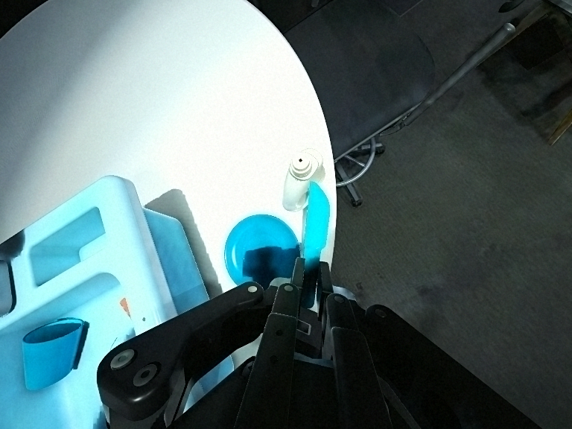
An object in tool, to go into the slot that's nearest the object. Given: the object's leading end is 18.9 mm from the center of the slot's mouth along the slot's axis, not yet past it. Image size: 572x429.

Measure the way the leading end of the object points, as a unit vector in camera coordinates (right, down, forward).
[-0.07, 0.97, 0.24]

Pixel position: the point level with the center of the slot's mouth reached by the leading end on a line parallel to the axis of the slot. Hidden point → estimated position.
(300, 324)

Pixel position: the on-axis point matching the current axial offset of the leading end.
(303, 307)

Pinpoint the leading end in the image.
(305, 307)

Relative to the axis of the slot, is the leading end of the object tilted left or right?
right

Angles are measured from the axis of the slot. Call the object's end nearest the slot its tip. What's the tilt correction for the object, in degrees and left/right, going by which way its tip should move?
10° left

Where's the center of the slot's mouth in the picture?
(298, 324)

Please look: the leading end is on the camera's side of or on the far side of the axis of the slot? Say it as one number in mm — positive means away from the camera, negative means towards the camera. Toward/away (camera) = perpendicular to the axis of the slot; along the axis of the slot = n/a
0.9

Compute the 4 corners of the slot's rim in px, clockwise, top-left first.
(289, 316), (309, 325), (307, 333), (286, 324)

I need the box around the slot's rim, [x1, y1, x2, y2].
[286, 316, 309, 333]

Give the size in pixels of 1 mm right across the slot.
1.2

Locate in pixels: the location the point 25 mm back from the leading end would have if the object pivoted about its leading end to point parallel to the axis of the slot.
(313, 282)
